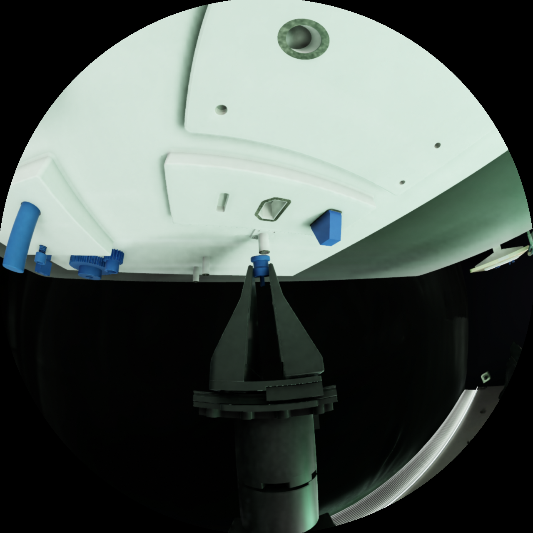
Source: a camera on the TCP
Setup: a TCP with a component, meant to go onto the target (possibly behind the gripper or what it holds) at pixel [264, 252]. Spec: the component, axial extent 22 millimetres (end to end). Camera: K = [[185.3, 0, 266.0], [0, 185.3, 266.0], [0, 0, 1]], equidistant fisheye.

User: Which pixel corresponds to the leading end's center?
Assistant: (260, 256)

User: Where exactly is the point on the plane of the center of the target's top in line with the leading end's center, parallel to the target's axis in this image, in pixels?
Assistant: (259, 253)

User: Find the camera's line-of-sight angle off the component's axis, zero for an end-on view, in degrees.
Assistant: 79°

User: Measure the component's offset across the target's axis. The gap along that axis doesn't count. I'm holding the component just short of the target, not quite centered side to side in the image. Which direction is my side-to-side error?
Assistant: Leftward.

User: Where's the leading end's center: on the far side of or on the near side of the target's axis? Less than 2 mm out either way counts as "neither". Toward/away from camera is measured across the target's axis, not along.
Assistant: neither

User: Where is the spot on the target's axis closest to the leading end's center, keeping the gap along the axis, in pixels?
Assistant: (264, 256)

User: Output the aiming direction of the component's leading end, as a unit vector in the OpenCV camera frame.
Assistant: [-0.09, -0.99, 0.14]

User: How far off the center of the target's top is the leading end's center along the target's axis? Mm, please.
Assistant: 3.0 mm

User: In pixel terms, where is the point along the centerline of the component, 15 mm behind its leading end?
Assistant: (261, 276)

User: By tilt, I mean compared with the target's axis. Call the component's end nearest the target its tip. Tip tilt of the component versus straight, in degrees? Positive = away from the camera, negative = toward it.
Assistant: -8°

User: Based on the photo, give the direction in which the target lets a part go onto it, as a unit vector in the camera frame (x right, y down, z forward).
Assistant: [-0.08, -0.96, 0.27]

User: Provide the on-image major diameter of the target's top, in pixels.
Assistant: 11 px

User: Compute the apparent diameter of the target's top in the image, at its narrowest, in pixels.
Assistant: 4 px

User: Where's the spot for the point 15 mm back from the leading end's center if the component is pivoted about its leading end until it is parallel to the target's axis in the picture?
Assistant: (261, 276)

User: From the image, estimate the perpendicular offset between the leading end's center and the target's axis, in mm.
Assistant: 3.5 mm
